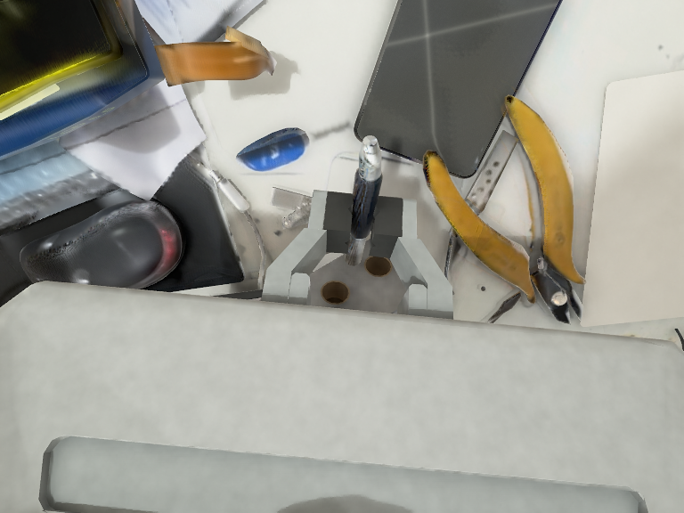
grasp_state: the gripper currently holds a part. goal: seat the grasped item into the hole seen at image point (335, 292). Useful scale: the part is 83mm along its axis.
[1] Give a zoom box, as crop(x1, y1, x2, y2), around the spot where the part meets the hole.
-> crop(300, 200, 440, 340)
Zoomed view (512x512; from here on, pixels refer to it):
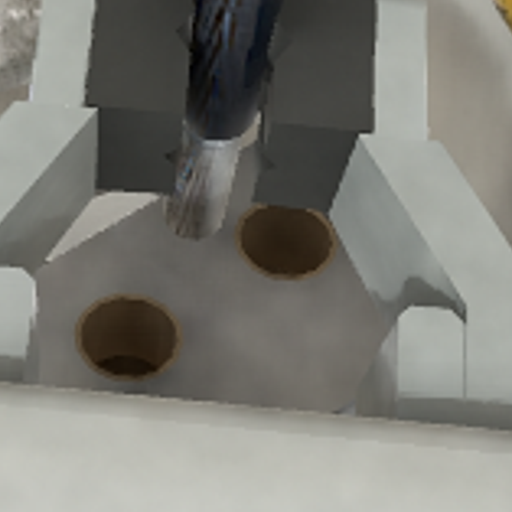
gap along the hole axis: 14.0 mm
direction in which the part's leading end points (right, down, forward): [-0.03, 0.42, 0.91]
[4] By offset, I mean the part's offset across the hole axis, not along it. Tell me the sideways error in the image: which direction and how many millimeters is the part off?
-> Right, 6.9 mm
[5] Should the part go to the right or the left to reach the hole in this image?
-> The left
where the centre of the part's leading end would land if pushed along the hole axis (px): x=185, y=271
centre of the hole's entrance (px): x=128, y=336
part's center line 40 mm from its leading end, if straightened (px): x=218, y=14
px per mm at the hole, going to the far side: 6.6
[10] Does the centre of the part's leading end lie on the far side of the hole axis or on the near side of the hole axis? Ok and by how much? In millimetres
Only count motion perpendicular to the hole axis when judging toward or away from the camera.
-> far side, 10.9 mm
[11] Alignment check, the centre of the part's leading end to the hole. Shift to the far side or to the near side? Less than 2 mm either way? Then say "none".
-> near side
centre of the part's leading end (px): x=192, y=217
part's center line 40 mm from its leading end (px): x=215, y=60
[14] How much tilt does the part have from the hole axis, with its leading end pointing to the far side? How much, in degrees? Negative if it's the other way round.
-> 8.6
